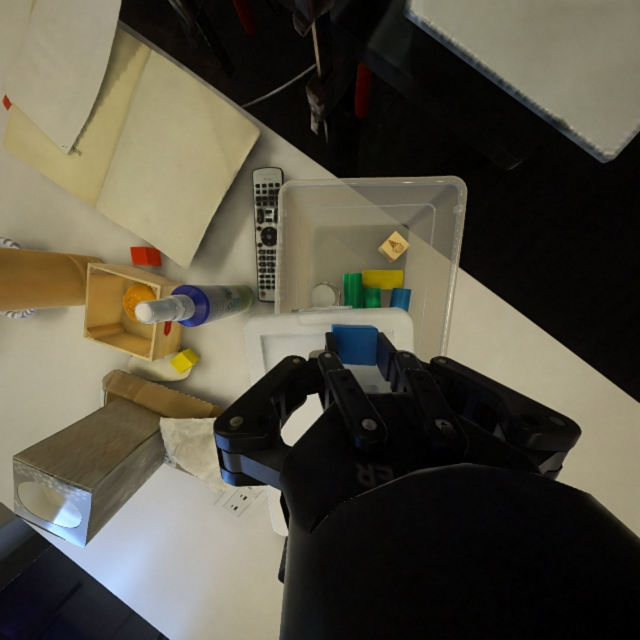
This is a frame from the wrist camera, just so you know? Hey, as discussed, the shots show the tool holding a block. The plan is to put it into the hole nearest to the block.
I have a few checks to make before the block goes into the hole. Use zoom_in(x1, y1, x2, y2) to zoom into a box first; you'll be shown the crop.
zoom_in(270, 310, 400, 440)
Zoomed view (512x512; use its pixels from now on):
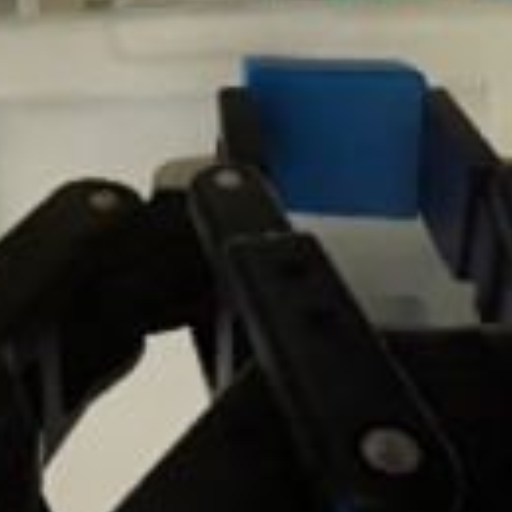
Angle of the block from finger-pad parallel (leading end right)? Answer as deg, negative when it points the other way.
0
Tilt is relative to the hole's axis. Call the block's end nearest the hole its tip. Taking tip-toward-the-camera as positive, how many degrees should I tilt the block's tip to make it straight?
-2 degrees
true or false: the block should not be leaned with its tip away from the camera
false
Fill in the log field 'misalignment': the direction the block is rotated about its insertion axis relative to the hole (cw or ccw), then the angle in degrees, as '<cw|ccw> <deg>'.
cw 8
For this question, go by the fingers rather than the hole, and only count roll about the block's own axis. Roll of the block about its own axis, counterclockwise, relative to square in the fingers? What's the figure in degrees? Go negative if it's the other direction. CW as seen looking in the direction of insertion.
-7
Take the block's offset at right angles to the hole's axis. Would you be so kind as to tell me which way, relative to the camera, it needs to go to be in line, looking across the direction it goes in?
Toward the camera
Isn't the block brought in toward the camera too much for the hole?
No
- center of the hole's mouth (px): (350, 316)
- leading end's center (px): (322, 203)
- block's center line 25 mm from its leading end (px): (327, 86)
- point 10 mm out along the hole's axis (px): (352, 270)
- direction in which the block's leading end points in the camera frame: [-0.02, 0.99, 0.14]
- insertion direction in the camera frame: [-0.01, 0.98, 0.18]
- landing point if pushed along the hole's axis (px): (318, 301)
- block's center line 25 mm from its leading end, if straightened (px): (327, 87)
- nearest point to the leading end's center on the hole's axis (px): (355, 215)
